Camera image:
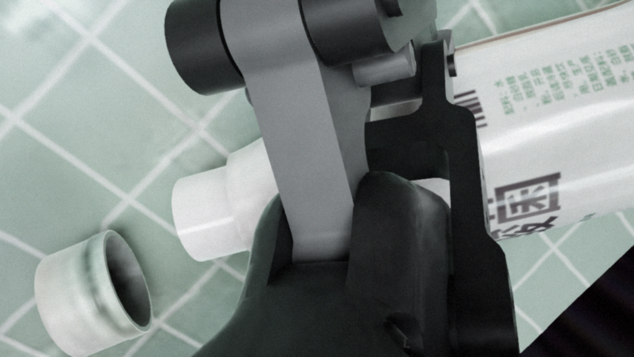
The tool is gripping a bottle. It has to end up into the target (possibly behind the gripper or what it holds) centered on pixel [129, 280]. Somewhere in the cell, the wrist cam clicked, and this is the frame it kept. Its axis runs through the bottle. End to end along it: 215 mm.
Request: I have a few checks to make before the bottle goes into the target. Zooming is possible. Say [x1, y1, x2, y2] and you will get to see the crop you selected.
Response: [0, 17, 340, 357]
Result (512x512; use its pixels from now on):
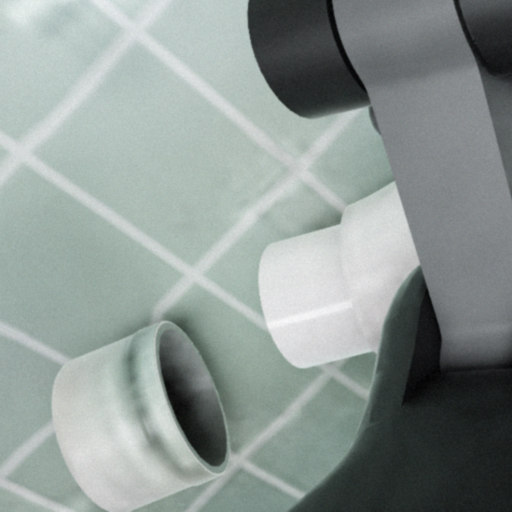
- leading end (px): (291, 304)
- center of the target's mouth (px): (194, 396)
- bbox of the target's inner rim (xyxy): [159, 328, 226, 466]
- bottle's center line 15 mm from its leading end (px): (351, 288)
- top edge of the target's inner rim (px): (167, 328)
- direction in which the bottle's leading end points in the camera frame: [-0.96, 0.26, 0.14]
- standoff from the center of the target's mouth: 28.0 mm
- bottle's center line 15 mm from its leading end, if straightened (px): (352, 280)
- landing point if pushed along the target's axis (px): (174, 351)
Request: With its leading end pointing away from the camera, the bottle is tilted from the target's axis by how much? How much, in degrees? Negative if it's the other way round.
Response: 16
